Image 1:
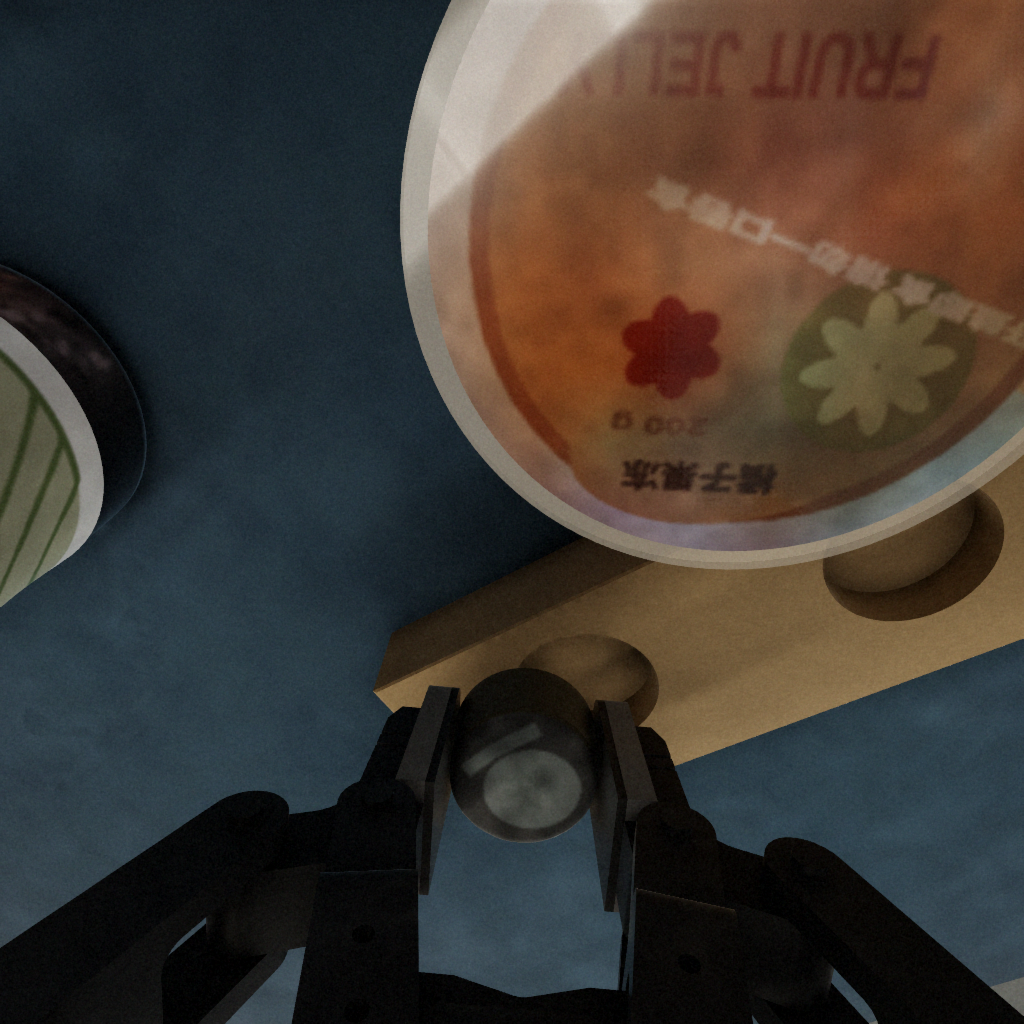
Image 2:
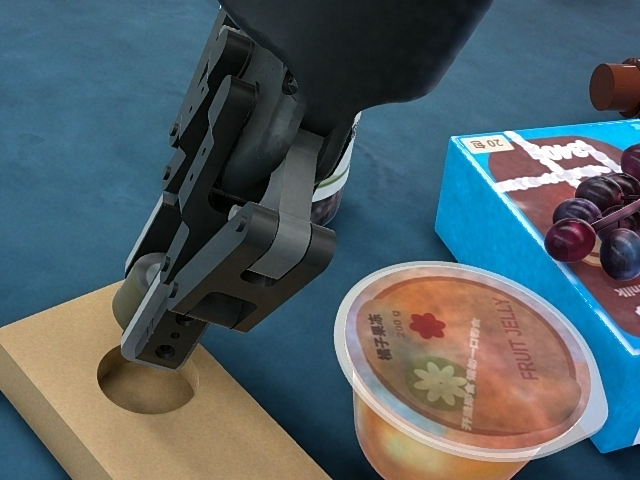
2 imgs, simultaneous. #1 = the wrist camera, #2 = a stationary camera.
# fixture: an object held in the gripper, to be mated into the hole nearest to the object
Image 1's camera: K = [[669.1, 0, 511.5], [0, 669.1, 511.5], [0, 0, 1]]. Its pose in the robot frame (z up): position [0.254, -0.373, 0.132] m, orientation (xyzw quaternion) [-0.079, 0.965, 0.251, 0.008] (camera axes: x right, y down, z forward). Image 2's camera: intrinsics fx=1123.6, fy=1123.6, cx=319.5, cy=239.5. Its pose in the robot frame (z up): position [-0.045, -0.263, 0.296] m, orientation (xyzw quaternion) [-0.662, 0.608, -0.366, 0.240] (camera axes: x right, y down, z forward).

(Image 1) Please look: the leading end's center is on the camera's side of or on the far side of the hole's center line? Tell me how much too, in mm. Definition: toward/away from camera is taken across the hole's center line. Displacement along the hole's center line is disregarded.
camera's side, 1.5 mm
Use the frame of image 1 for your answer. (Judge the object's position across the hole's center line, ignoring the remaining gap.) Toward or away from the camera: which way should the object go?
Away from the camera
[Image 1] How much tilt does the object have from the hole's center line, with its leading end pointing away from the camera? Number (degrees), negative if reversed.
17
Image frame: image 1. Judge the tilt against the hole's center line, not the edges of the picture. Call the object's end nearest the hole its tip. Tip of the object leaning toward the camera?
No
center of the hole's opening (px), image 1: (585, 690)
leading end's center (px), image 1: (524, 732)
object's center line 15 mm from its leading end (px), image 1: (523, 772)
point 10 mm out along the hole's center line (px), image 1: (587, 722)
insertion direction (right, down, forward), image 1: [0.06, -0.48, 0.87]
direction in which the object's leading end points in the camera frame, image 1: [0.04, -0.21, 0.98]
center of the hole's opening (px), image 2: (148, 376)
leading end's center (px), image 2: (154, 317)
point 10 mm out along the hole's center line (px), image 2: (151, 355)
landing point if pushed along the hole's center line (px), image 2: (149, 347)
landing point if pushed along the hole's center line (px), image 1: (527, 685)
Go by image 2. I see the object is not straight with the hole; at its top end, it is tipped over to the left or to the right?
It is tipped to the right.
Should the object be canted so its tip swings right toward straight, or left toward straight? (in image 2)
Right
